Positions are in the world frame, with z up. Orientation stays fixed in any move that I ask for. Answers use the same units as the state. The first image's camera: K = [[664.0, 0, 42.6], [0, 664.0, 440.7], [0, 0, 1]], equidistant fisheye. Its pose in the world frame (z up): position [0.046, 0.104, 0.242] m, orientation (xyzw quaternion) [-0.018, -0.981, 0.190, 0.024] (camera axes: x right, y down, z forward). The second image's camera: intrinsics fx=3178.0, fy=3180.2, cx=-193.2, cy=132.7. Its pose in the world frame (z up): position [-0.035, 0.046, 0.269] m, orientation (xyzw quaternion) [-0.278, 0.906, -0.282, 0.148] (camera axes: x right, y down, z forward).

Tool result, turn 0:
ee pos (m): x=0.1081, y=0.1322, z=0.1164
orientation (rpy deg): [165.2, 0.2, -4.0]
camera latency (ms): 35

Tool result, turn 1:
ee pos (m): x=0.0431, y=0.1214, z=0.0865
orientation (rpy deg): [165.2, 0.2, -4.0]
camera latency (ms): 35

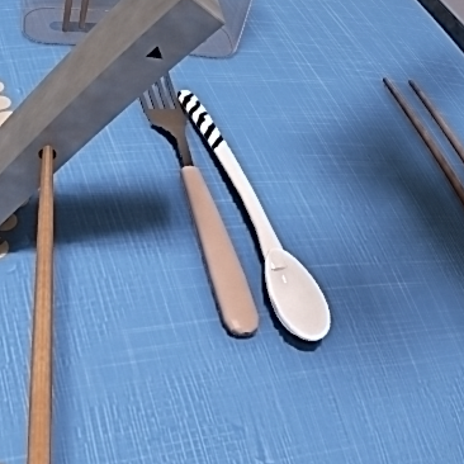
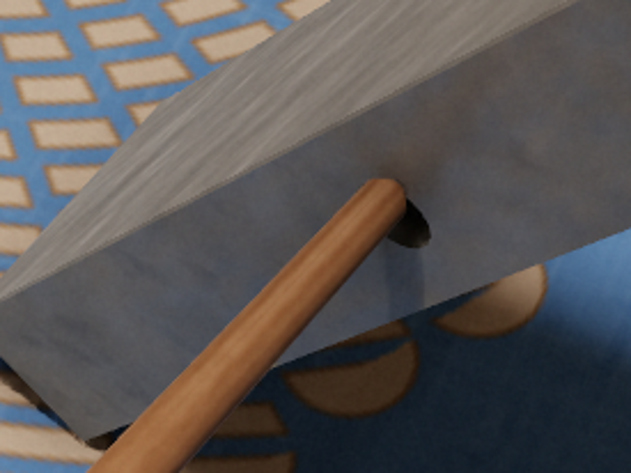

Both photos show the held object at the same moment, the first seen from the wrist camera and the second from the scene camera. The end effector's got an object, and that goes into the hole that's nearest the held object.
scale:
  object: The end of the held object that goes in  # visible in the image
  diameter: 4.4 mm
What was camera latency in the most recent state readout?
35 ms
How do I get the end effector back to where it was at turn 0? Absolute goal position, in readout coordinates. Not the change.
x=0.1081, y=0.1322, z=0.1164
